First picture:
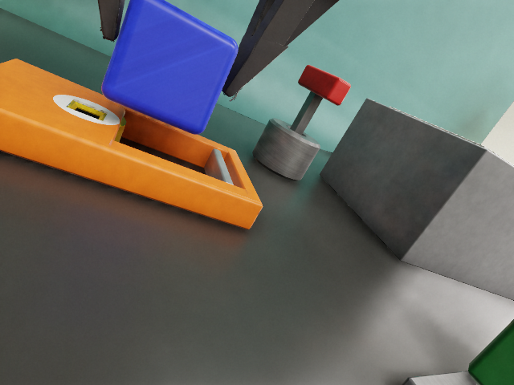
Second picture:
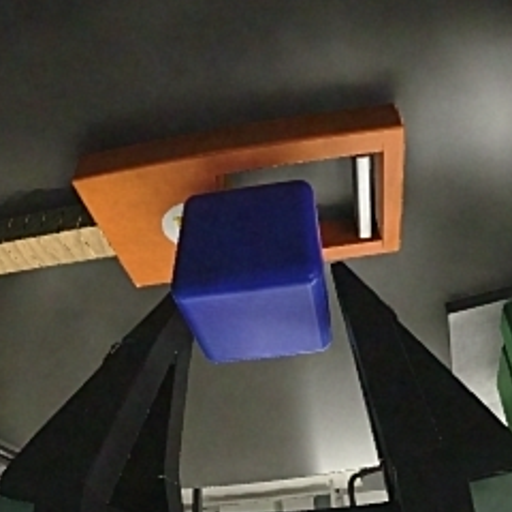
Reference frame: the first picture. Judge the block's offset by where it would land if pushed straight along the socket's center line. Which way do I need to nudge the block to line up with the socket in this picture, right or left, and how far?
Right, 17.3 mm
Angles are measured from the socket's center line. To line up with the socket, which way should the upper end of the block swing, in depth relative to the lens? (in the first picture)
Toward the lens
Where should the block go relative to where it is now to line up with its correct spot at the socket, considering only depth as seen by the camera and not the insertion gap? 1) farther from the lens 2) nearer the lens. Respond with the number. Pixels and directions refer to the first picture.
2
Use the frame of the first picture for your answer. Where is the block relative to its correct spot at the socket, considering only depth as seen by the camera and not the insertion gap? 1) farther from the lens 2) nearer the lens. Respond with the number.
1
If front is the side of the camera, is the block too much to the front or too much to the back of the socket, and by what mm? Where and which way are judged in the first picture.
Too much to the back, 2.9 mm.
